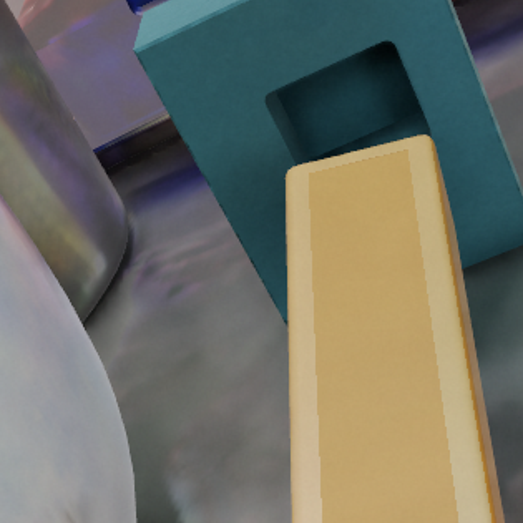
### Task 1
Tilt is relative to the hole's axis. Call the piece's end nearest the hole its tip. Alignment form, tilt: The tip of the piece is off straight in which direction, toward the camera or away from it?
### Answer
The tip is off straight by 8.6° toward the camera.
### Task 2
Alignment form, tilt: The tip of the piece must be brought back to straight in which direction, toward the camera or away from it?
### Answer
The tip must be brought back 8.6° away from the camera.
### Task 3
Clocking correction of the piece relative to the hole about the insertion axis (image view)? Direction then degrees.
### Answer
CCW 8.8 deg
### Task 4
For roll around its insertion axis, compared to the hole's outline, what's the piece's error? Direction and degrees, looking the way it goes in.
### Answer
Clockwise 8.8°
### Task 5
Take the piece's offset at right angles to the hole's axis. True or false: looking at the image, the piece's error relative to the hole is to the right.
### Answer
True
